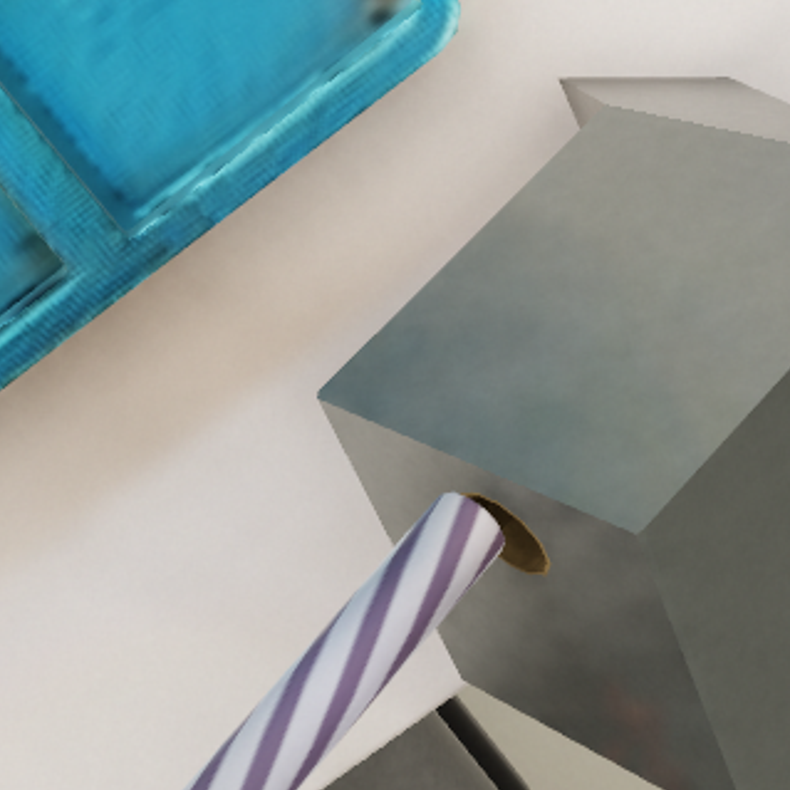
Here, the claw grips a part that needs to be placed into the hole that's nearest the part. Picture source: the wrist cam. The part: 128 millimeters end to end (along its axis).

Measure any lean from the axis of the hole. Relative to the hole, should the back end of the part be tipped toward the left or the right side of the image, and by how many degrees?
Toward the left side, 2 degrees
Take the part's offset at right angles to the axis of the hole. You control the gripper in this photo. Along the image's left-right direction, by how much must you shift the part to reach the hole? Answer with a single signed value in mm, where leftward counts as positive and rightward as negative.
-2.9 mm
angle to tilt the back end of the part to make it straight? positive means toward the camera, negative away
-3°
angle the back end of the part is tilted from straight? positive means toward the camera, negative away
+3°
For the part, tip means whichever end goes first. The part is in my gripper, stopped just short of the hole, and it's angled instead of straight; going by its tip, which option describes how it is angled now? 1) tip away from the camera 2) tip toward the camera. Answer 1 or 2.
1
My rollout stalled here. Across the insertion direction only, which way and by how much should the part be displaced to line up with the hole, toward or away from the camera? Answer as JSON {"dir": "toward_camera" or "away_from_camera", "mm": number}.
{"dir": "away_from_camera", "mm": 3.3}
